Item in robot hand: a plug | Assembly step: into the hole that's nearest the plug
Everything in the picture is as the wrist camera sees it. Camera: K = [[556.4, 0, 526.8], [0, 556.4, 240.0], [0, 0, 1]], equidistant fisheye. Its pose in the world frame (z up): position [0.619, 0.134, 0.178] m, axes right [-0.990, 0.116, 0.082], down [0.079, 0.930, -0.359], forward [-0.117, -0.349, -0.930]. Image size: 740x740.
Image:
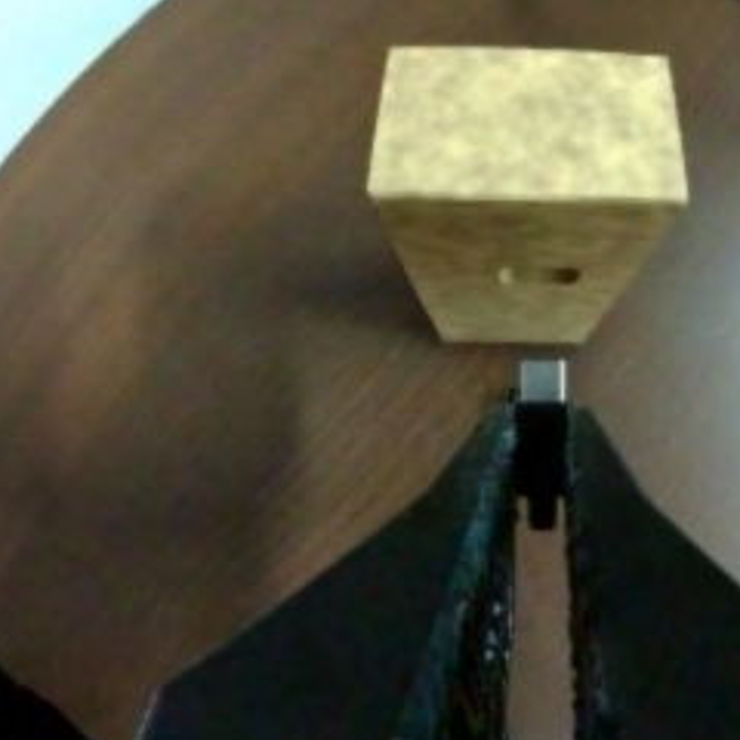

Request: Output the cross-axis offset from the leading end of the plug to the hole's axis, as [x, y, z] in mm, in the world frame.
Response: [0.3, 0.0, -3.5]

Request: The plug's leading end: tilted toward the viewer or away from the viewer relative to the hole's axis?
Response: toward

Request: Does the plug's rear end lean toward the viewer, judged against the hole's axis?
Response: no

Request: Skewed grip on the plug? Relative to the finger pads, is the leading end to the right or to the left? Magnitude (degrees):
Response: left, 0.1°

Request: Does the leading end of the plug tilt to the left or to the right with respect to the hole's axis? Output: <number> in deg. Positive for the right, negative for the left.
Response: 0.3

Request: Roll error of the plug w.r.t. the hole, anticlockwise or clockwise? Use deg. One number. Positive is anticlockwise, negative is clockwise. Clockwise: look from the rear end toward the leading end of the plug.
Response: -2.1

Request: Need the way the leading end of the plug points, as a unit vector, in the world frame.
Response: [-0.11, -0.99, 0.10]

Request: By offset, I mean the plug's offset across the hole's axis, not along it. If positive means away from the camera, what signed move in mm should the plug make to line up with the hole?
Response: +3.5 mm

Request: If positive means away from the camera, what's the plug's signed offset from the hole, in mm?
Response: -3.5 mm

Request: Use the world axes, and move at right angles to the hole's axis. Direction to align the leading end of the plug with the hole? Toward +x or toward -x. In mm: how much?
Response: +x, 0.3 mm
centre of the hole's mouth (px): (539, 276)
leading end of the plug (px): (543, 361)
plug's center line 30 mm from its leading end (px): (542, 520)
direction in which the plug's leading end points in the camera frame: [0.01, -0.96, 0.27]
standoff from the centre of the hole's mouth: 17.6 mm
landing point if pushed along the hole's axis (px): (542, 271)
